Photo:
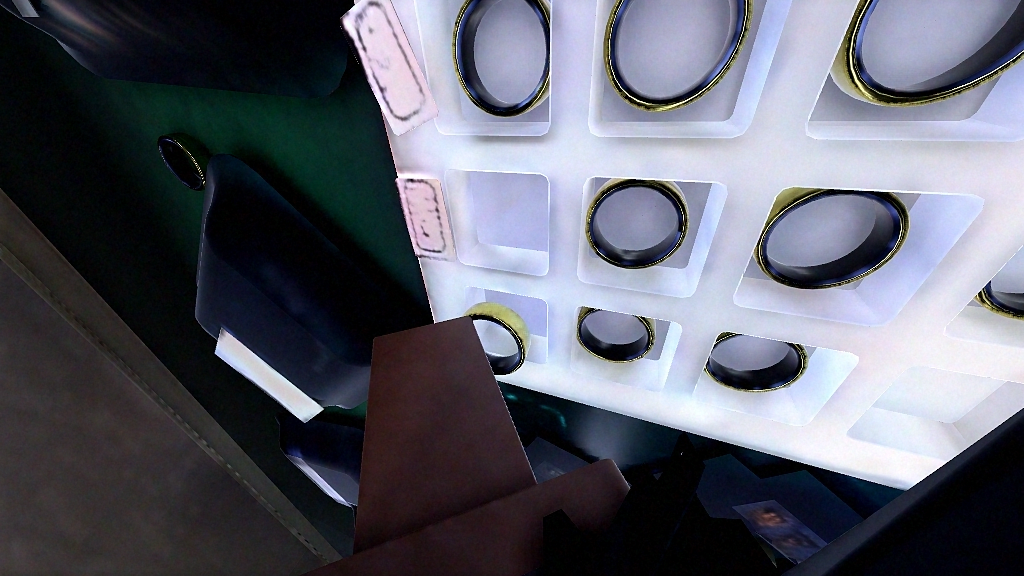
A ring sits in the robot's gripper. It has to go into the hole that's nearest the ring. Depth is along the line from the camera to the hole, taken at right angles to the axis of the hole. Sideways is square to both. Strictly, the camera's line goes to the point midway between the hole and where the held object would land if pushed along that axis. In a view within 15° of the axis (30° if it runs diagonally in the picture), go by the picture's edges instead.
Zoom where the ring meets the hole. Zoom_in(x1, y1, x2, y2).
zoom_in(400, 200, 570, 370)
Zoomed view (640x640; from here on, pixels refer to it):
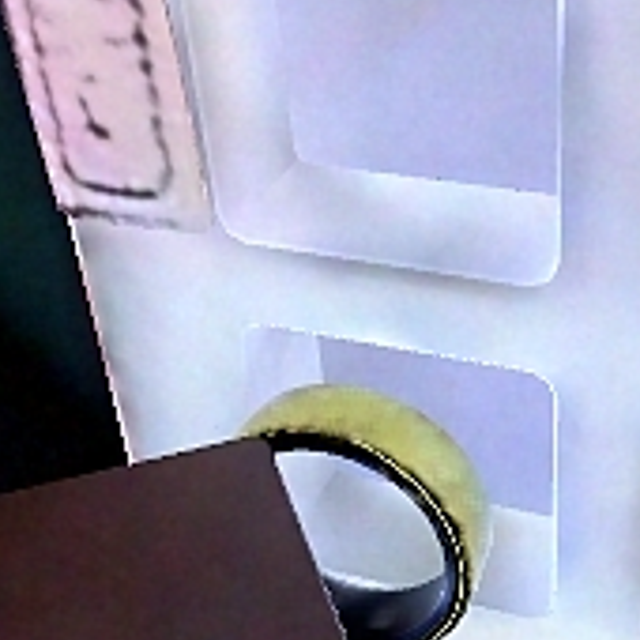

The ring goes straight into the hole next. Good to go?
Not yet. Tilt the ring's back end 5.5° further from the camera, pivoting on its leading end. Move the ring 0.002 m to the right. Then guide it straight in.
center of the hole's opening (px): (400, 476)
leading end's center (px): (360, 498)
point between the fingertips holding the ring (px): (115, 584)
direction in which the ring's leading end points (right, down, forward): [0.30, -0.49, 0.82]
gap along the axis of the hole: 0.004 m
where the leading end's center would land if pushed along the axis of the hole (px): (379, 466)
